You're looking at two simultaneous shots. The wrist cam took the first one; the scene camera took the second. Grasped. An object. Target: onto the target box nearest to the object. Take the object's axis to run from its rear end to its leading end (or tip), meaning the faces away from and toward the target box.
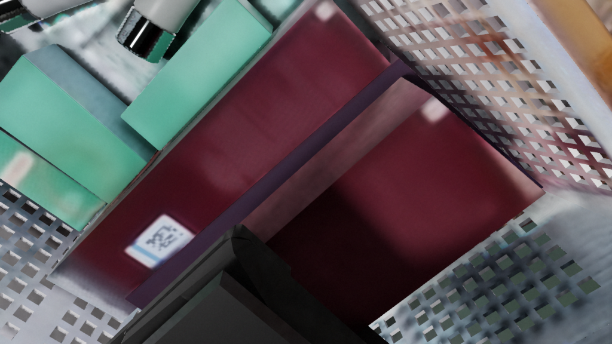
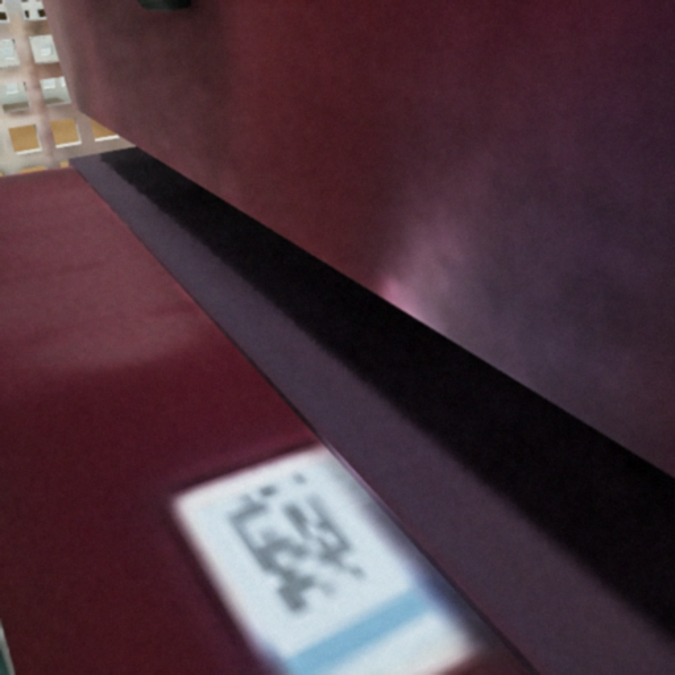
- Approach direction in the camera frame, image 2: [-0.01, 0.87, 0.50]
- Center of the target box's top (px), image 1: (286, 220)
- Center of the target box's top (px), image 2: (335, 271)
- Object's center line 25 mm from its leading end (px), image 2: (348, 4)
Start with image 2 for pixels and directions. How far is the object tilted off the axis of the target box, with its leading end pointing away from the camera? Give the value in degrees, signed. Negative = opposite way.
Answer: 1
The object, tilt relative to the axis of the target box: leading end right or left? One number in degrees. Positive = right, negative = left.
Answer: 7
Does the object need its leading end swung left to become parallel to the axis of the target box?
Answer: Yes
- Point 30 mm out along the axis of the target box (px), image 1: (285, 252)
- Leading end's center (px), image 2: (364, 156)
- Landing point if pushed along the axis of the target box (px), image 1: (284, 228)
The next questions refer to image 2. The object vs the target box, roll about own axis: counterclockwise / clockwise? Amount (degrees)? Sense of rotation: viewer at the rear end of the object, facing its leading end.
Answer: Counterclockwise, 1°
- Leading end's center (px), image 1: (284, 253)
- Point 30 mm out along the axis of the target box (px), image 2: (335, 116)
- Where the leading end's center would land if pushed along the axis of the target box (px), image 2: (361, 276)
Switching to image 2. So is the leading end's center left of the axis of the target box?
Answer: No
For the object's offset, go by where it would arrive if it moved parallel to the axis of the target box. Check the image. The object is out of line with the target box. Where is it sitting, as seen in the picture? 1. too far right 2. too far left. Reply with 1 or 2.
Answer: 1
